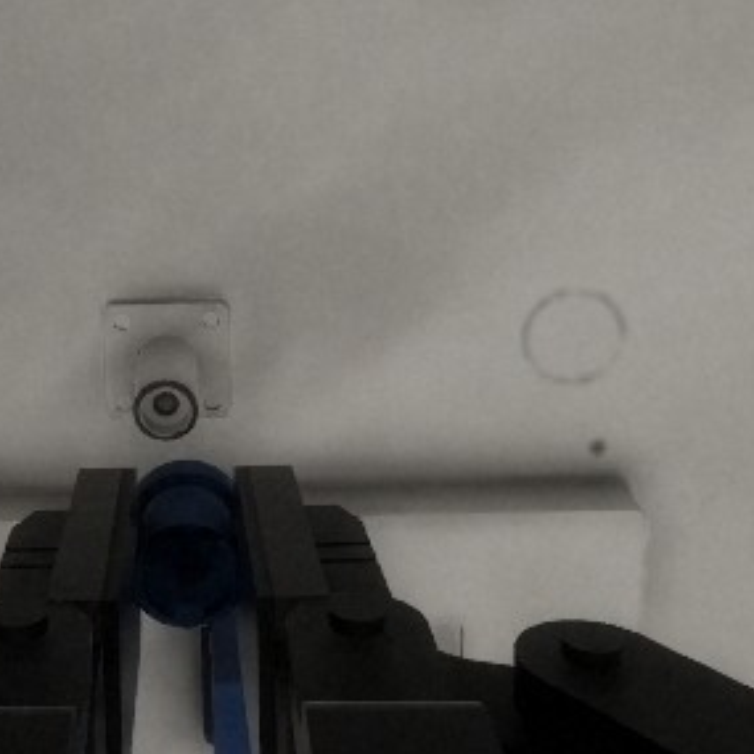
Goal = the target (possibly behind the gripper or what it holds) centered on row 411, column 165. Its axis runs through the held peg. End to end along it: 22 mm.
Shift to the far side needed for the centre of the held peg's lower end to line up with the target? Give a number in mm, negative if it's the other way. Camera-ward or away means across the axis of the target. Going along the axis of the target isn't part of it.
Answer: -10

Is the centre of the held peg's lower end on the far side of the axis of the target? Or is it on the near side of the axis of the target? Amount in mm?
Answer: 10 mm to the far side

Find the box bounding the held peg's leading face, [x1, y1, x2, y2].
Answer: [128, 457, 243, 561]

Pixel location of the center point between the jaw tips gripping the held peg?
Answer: (187, 572)

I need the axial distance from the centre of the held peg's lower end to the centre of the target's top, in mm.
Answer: 7

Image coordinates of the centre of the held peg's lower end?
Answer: (186, 510)

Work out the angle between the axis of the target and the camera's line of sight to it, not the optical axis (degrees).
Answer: 26

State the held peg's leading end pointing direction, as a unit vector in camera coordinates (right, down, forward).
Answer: [0.00, -0.22, 0.98]

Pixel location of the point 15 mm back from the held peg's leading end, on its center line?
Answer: (187, 578)

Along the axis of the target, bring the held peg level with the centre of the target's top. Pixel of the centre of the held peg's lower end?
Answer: (185, 481)
